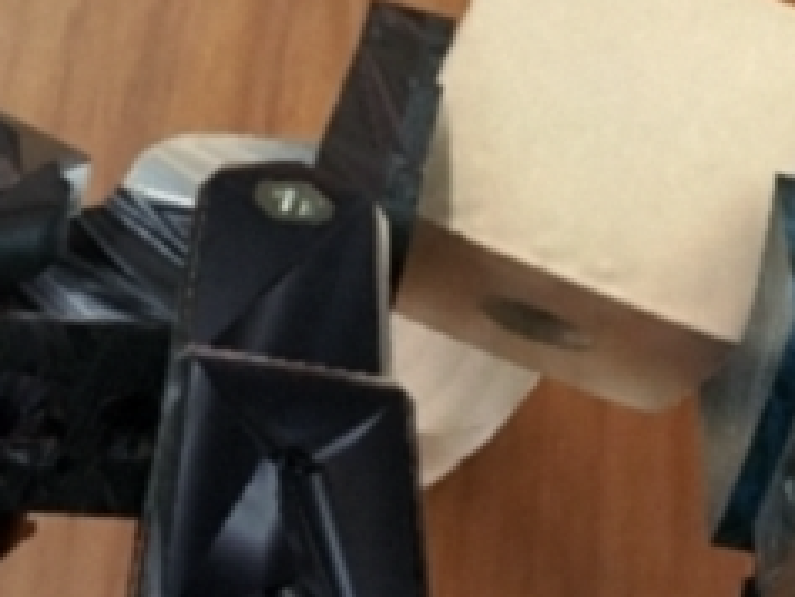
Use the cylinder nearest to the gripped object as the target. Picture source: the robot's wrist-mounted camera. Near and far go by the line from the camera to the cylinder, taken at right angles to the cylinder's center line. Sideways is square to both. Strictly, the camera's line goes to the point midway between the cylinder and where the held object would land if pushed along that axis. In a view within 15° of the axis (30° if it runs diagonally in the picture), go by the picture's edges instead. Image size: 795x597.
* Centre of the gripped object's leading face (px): (562, 222)
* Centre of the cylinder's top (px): (429, 307)
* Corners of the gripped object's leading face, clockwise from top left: (474, 31), (753, 146), (656, 421), (357, 300)
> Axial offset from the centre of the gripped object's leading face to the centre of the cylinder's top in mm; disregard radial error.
Unclear when looking along the axis: probably 32 to 52 mm. A look from the side would settle it.
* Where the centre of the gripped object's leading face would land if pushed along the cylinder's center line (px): (512, 308)
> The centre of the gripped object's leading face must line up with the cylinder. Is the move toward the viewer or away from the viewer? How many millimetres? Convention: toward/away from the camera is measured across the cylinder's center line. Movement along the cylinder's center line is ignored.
Toward, 4.0 mm
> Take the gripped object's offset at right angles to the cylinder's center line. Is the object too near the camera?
No
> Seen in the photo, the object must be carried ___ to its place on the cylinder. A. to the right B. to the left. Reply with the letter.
B
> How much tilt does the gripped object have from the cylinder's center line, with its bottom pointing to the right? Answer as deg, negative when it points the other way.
0
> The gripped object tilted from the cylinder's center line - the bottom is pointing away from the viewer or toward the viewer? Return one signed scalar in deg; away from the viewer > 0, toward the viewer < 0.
0
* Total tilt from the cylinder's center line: 1°
